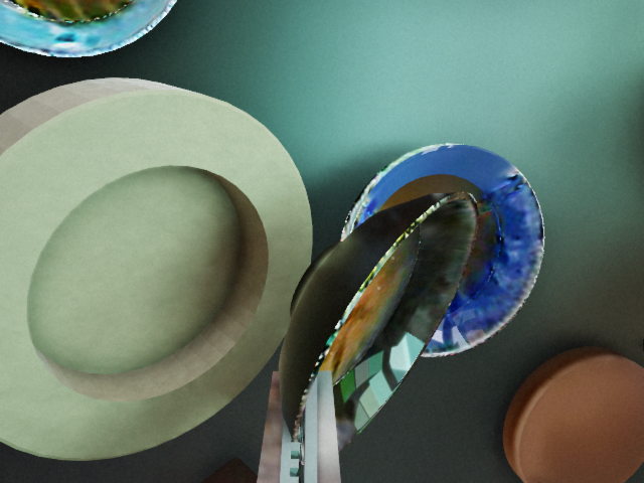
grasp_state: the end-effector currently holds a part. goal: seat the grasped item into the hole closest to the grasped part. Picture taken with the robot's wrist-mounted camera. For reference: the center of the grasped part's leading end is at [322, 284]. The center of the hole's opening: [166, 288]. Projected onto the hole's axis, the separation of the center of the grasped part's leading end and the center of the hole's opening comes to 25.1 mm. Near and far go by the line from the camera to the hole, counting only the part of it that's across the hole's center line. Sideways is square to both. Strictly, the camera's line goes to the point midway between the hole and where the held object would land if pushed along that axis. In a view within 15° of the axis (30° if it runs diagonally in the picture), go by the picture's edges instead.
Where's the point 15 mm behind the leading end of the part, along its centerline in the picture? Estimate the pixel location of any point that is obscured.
[362, 310]

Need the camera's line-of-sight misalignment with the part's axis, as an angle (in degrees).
66°

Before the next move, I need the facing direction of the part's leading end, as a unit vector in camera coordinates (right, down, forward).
[-0.76, -0.46, 0.45]

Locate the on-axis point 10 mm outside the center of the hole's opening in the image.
[182, 302]

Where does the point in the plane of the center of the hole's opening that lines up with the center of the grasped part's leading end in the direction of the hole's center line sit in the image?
[272, 255]

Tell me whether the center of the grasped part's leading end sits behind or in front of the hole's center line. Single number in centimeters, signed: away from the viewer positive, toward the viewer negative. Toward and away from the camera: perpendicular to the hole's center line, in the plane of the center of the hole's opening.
2.67

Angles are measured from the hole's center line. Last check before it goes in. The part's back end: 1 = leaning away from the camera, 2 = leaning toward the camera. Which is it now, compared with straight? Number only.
1

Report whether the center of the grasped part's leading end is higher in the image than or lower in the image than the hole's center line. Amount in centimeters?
Higher, 2.68 cm

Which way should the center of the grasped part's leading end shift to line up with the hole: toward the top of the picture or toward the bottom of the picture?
Down
